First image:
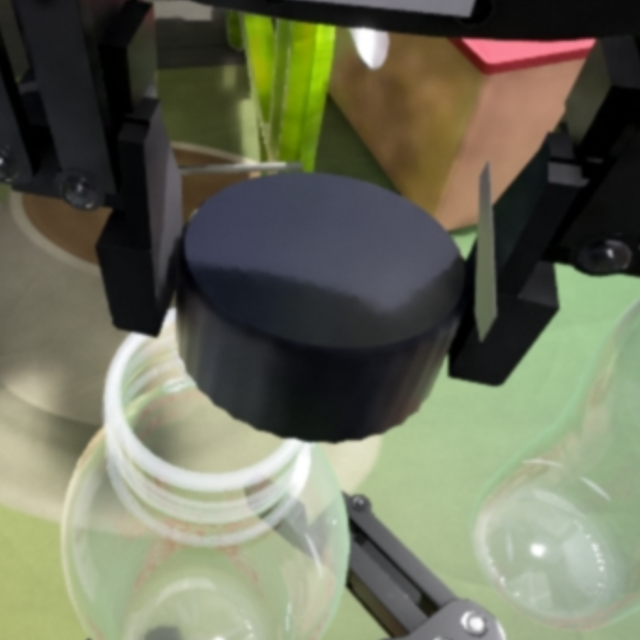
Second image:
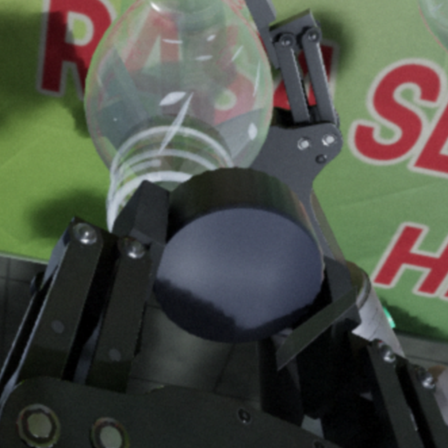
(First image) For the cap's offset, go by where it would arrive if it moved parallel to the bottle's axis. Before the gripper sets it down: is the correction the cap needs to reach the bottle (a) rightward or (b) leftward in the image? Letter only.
b
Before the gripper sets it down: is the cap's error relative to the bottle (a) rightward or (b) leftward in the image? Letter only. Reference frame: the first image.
a
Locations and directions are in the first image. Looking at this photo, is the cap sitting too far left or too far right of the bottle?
It's sitting too far right.
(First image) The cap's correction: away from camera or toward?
Toward the camera.
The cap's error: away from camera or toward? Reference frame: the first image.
Away from the camera.
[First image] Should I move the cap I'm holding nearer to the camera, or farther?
I should move it nearer.
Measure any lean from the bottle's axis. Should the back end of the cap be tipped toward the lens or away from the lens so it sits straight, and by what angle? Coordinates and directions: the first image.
Toward the lens, 9.5°
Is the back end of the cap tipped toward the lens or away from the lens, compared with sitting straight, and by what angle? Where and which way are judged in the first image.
Away from the lens, 9.5°
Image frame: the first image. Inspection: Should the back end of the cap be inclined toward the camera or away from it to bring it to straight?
The back end should be inclined 9.5° toward the camera.
